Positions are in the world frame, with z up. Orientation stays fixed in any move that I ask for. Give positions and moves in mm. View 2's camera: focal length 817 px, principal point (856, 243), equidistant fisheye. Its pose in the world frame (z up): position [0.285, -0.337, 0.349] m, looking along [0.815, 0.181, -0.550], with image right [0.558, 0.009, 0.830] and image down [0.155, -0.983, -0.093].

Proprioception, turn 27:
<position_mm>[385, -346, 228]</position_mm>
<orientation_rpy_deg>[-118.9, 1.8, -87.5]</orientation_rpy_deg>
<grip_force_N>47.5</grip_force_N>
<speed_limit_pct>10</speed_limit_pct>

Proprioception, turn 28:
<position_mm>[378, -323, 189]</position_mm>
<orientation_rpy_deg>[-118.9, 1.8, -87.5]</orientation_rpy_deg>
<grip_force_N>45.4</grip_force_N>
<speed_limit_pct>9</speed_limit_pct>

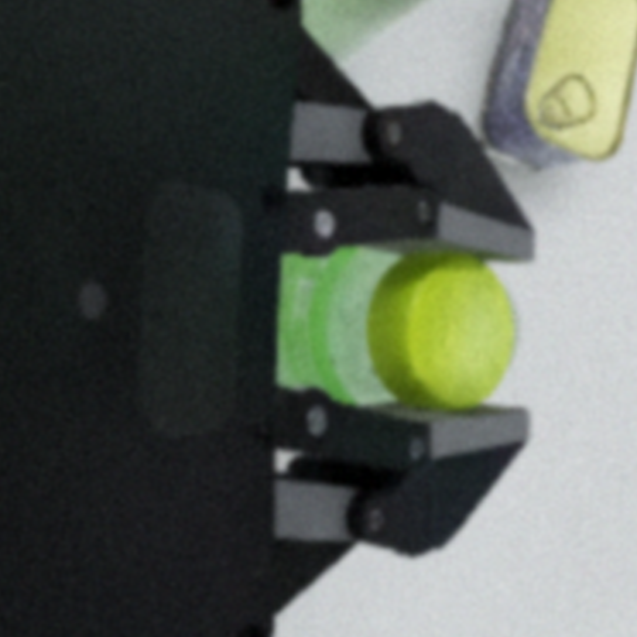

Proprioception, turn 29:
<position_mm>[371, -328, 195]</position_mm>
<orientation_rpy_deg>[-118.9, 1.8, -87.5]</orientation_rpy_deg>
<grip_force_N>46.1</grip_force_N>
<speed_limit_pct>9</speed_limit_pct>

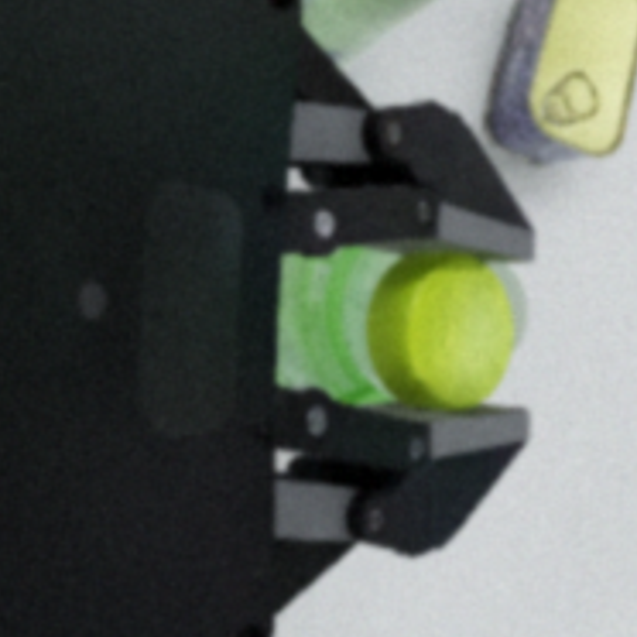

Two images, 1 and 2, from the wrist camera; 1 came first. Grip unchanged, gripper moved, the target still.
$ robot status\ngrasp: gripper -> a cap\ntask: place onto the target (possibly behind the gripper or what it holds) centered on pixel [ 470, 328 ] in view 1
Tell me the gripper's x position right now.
371 mm
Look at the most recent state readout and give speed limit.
9%
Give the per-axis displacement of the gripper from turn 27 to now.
[-14, 18, -33]
